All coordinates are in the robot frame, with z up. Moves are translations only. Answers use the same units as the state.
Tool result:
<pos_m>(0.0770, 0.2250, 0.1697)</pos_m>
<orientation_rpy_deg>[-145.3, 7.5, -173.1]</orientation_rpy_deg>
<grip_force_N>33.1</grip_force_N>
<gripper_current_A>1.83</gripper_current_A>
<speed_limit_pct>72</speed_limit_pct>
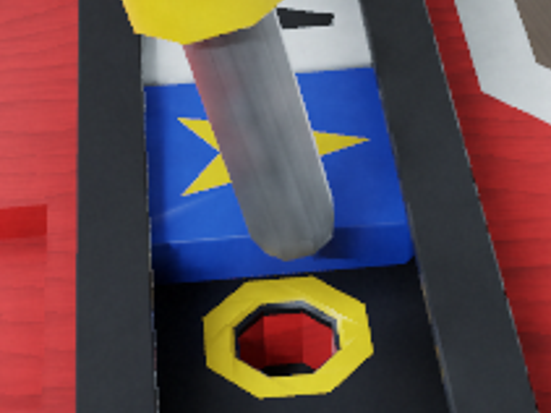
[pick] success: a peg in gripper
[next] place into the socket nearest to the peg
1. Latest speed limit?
72%

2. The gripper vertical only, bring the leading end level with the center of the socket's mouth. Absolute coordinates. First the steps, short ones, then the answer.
Now at (0.0770, 0.2250, 0.1697)
Move by (0.0000, 0.0000, -0.0100)
x: 0.0770 + 0.0000 = 0.0770
y: 0.2250 + 0.0000 = 0.2250
z: 0.1697 - 0.0100 = 0.1597
So: (0.0770, 0.2250, 0.1597)

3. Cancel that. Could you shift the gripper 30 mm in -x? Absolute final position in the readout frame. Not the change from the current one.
(0.0470, 0.2250, 0.1697)
